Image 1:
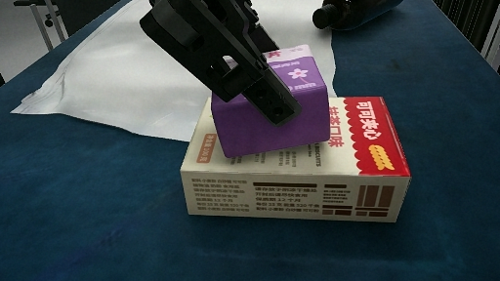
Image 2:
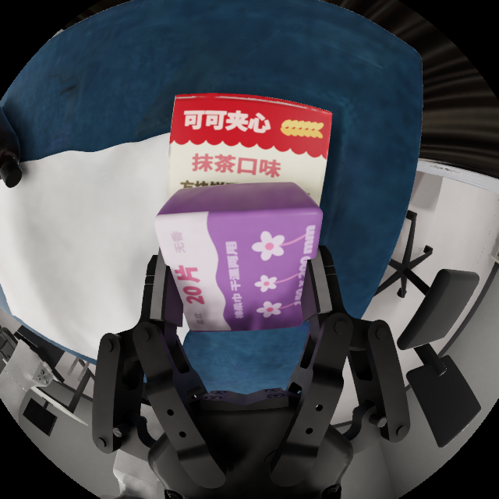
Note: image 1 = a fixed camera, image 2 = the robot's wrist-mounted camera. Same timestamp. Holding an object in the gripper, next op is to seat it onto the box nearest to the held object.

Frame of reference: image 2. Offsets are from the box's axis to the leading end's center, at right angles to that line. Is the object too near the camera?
No
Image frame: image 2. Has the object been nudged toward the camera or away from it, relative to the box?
Away from it
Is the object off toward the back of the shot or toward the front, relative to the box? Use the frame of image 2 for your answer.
Toward the back
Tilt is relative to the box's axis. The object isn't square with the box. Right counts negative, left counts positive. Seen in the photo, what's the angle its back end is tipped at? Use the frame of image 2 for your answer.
-2°
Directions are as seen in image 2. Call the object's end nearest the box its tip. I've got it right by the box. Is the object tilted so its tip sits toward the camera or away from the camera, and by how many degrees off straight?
Tip toward the camera, 7°
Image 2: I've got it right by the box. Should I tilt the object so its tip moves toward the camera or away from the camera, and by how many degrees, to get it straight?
Tip away from the camera, 7°
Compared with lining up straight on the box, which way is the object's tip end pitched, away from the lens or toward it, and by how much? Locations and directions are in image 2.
Toward the lens, 7°
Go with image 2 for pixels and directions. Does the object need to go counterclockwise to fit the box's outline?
No
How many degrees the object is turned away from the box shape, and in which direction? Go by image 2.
9° counterclockwise
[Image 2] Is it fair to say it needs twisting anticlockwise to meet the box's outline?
No
